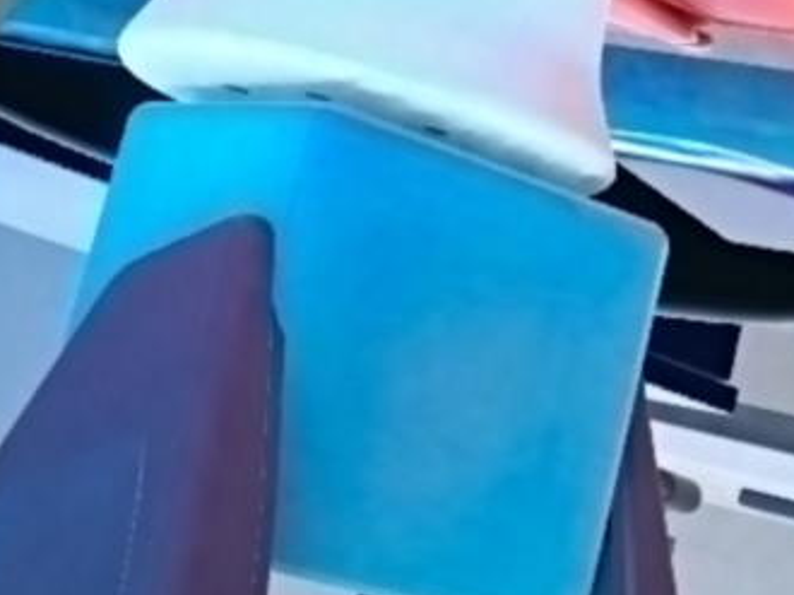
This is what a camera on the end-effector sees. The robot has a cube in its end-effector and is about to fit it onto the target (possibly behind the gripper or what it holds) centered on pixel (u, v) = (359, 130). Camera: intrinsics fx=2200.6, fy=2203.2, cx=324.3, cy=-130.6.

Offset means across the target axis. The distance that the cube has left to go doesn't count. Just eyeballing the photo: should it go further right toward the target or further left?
It should go further left.
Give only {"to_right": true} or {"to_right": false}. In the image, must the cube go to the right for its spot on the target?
{"to_right": false}
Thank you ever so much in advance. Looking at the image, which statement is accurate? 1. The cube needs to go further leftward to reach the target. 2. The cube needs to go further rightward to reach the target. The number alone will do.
1
